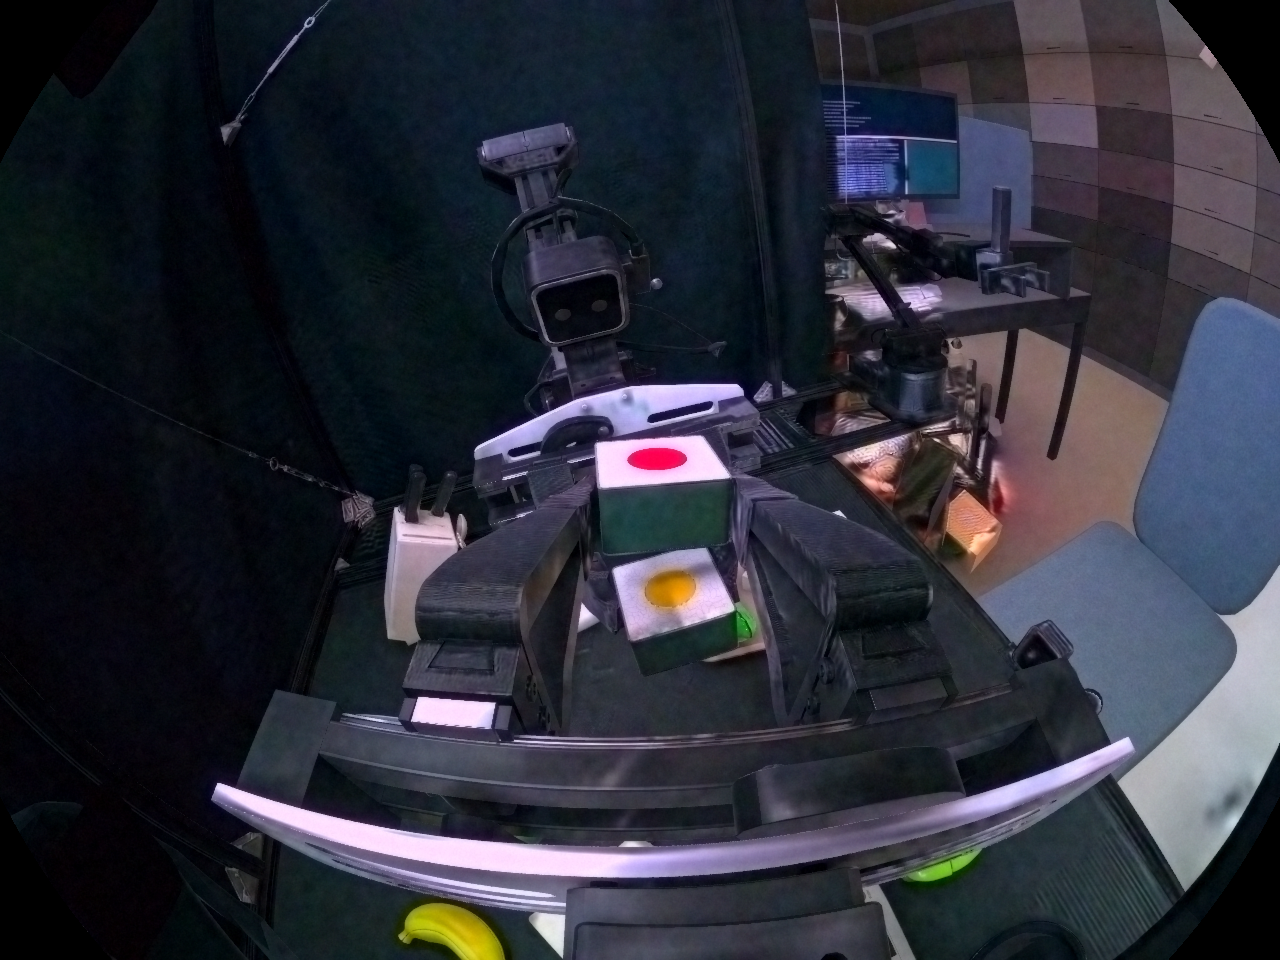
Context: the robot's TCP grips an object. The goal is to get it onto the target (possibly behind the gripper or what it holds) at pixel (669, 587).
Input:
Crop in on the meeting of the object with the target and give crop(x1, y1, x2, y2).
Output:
crop(530, 430, 810, 710)
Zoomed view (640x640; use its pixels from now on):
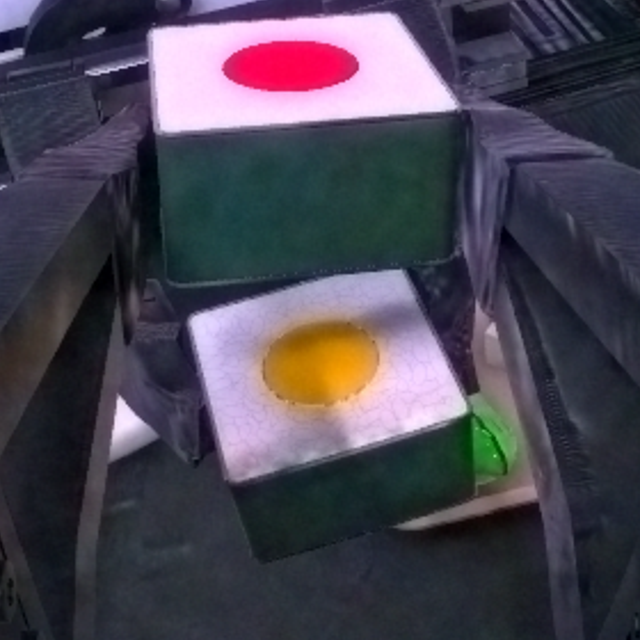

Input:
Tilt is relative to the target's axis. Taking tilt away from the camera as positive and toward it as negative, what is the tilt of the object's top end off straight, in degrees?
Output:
+9°

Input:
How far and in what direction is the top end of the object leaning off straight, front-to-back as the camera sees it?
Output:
9° away from the camera

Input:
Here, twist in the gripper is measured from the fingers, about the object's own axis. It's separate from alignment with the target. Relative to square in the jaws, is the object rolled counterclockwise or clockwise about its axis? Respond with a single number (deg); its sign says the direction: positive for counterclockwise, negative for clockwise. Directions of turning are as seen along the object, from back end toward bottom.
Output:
7

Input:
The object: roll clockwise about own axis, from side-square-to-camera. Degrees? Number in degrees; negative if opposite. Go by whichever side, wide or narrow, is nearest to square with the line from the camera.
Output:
-8

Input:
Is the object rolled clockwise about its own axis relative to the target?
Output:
Yes

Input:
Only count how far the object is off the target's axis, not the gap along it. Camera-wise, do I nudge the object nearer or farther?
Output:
nearer
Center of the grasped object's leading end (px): [293, 208]
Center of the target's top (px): [319, 360]
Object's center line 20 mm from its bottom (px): [291, 77]
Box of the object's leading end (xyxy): [156, 141, 458, 292]
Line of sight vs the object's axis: 61°
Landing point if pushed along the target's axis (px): [319, 343]
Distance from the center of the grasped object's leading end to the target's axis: 3.7 mm
